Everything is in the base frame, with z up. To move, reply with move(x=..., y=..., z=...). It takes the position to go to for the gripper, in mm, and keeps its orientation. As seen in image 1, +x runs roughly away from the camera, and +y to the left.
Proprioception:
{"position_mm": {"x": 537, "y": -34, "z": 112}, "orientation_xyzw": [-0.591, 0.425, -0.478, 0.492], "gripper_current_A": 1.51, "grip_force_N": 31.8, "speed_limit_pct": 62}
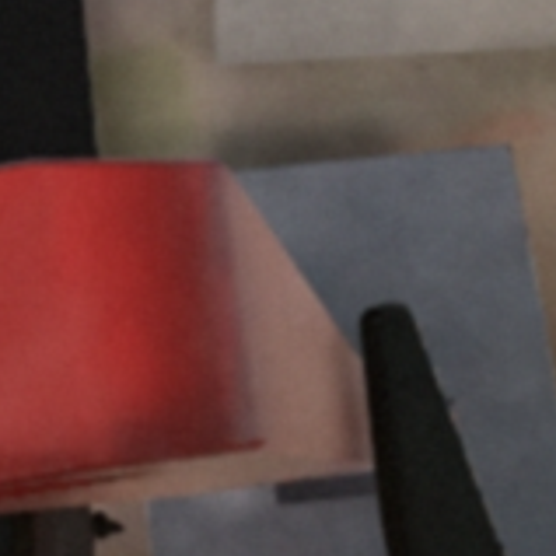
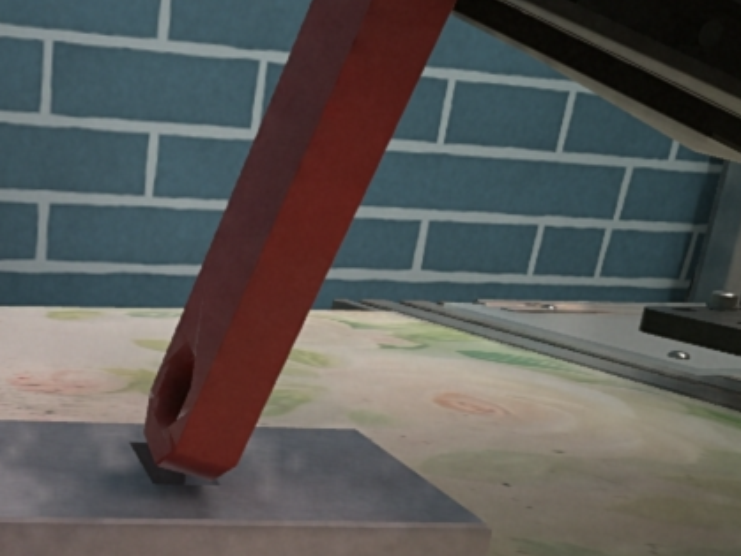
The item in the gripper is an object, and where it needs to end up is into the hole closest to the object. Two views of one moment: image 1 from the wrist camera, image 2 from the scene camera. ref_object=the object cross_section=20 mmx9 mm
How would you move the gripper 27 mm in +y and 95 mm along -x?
move(x=442, y=-7, z=112)

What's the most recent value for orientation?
[-0.591, 0.425, -0.478, 0.492]
